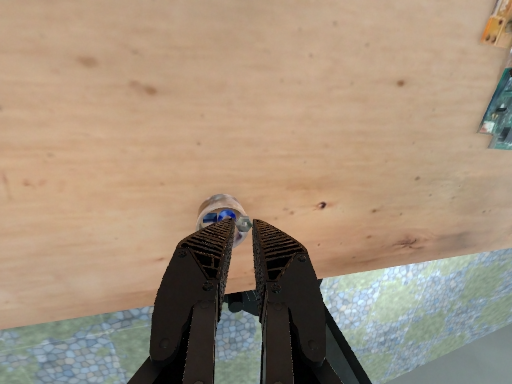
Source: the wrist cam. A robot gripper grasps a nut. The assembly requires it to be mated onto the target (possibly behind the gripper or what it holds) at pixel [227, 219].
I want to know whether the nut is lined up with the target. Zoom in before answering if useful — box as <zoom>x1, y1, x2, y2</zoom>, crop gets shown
<zoom>190, 180, 290, 280</zoom>
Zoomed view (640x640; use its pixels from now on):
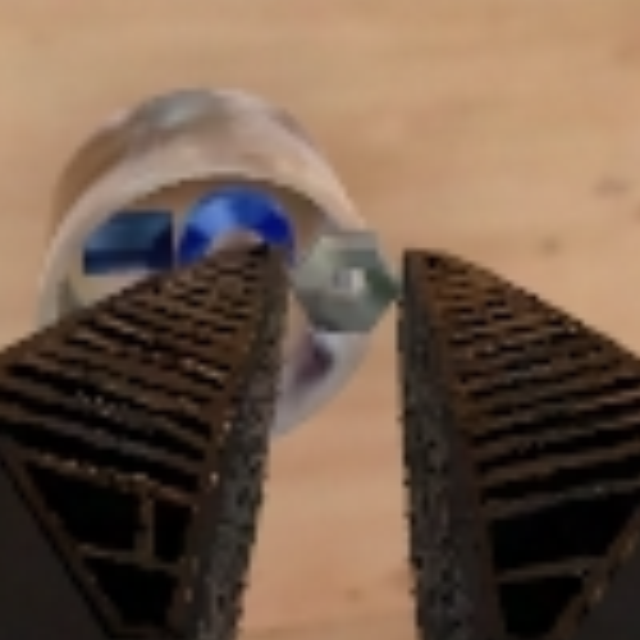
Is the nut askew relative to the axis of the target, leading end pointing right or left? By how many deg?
Unclear from this view: somewhere between 3 degrees right and 35 degrees right. I'd look again from closer, or from another side.
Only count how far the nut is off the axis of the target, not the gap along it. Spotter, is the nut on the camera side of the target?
Yes
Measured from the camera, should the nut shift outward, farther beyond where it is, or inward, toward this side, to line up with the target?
Outward
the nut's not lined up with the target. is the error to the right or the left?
to the right
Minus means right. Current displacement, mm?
-12.9 mm
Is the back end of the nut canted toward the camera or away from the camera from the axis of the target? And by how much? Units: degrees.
Hard to tell from this view: somewhere between 12 degrees toward and 21 degrees away. I'd look again from closer, or from another side.
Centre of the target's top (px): [237, 253]
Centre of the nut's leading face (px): [345, 271]
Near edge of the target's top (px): [224, 202]
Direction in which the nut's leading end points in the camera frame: [-0.04, -0.31, 0.95]
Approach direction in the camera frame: [-0.21, -0.36, 0.91]
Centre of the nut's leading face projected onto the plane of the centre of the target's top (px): [322, 196]
